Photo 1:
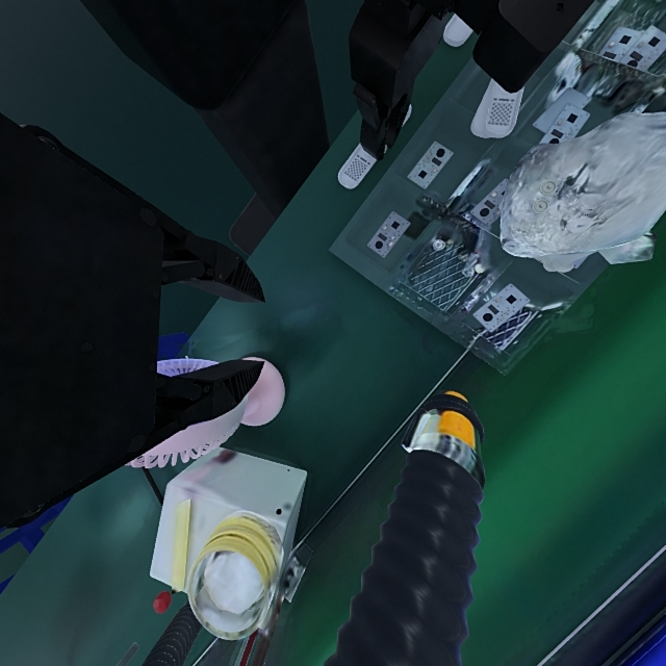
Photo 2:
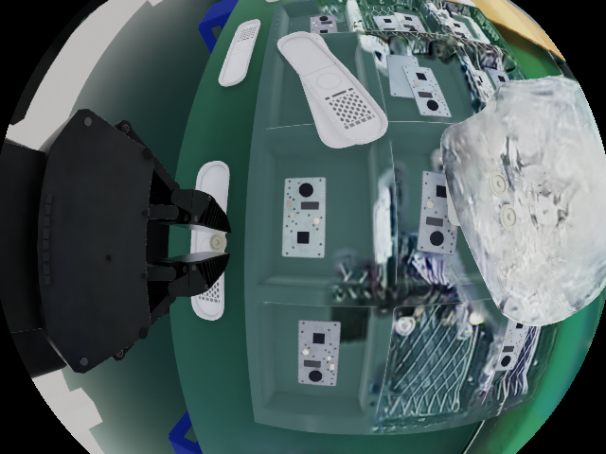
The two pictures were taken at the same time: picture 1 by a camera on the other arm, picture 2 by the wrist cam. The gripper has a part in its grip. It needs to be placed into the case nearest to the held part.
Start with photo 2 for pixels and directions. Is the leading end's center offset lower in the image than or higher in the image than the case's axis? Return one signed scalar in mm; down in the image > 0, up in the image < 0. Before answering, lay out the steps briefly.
Leading end at [218, 242], case at [205, 239]
Gap along the axis ≈ 0.6 mm
Pushed straight in, it lands at [218, 242]
Its miss has a component of 1.9 px down in the image
Scale that way ≈ 1.11 px/mm
Offset = 1.9 / 1.11 = 1.7 mm
Answer: 1.7
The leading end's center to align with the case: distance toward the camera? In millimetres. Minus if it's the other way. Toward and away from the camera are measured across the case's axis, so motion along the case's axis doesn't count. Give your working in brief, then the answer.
Photo 2: leading end at [218, 242], case at [205, 239]
Photo 1: leading end at [380, 148], case at [373, 143]
Let g be the gap along the axis, d the offset away from photo 2's camera, and s the offset downward in photo 2
s ≈ 1.7 mm
In photo 2 it looks -11.2 mm out along the axis: 0.6 g + 0.8 d - 0.01 s = -11.2
In photo 1 it looks 10.7 mm across the axis (right is positive): -0.81 d - 0.59 s = 10.7
Solving: g = 0.6 mm, d = -14.4 mm
Answer: -14.4
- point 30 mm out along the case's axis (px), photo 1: [375, 124]
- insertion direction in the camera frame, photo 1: [0.13, 0.00, 0.99]
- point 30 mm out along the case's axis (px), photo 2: [184, 238]
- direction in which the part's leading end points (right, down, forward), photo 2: [0.18, 0.07, 0.98]
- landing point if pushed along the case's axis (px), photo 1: [380, 149]
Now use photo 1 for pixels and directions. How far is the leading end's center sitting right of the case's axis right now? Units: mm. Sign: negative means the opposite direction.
10.9
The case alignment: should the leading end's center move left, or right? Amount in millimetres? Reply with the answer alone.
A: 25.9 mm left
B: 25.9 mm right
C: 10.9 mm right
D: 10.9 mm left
D
